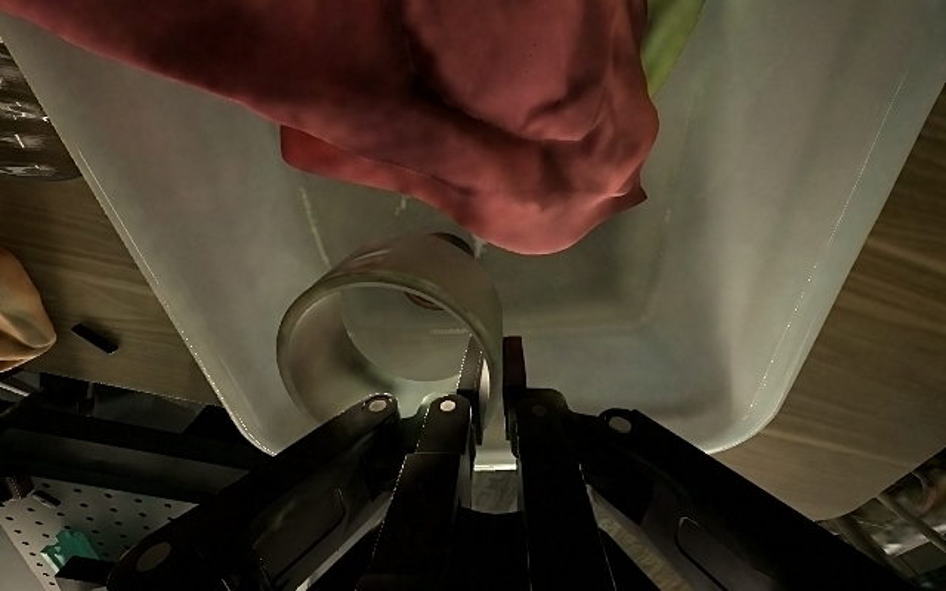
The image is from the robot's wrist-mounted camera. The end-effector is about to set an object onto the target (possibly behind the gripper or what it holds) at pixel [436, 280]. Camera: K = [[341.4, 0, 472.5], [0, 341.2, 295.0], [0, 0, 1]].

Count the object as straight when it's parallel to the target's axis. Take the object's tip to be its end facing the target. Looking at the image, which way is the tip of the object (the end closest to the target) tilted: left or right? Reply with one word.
right
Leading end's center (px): [416, 319]
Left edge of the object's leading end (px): [328, 293]
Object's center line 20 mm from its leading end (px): [405, 342]
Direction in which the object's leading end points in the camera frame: [0.08, -0.44, 0.90]
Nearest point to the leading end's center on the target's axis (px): [426, 322]
